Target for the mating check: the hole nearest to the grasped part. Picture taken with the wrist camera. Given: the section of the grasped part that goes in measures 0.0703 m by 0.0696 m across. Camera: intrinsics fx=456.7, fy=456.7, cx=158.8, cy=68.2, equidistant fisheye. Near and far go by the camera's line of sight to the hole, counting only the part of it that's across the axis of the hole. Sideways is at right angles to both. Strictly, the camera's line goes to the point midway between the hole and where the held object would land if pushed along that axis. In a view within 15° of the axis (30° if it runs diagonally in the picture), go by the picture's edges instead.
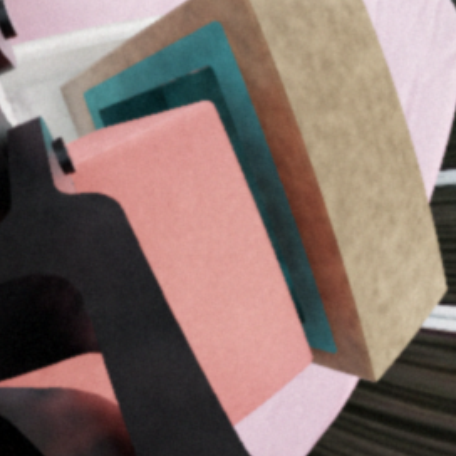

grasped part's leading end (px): [194, 229]
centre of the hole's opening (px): [184, 203]
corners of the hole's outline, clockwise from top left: [97, 110], [211, 63], [306, 324], [168, 282]
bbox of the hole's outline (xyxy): [97, 63, 306, 324]
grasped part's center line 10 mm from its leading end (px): [164, 246]
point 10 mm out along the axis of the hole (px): [158, 218]
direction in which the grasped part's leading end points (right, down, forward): [0.82, -0.33, 0.47]
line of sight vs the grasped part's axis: 67 deg
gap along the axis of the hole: 5.5 mm
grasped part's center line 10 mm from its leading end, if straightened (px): [165, 246]
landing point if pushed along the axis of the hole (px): [209, 220]

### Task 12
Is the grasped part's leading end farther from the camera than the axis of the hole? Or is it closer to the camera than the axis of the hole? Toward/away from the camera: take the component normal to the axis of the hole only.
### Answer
closer

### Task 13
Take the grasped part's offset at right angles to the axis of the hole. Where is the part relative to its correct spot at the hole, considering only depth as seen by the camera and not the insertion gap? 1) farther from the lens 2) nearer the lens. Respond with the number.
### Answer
2

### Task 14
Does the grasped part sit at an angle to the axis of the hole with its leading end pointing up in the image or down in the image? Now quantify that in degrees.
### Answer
1 deg up

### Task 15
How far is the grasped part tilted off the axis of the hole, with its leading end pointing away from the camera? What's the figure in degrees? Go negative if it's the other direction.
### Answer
-4

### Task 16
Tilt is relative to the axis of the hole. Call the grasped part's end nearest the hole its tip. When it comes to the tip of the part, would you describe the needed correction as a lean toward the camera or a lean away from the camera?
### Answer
Away

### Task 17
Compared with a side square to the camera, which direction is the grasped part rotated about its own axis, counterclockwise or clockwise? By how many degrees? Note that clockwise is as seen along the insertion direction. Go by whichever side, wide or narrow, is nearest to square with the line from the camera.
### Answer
20 deg clockwise
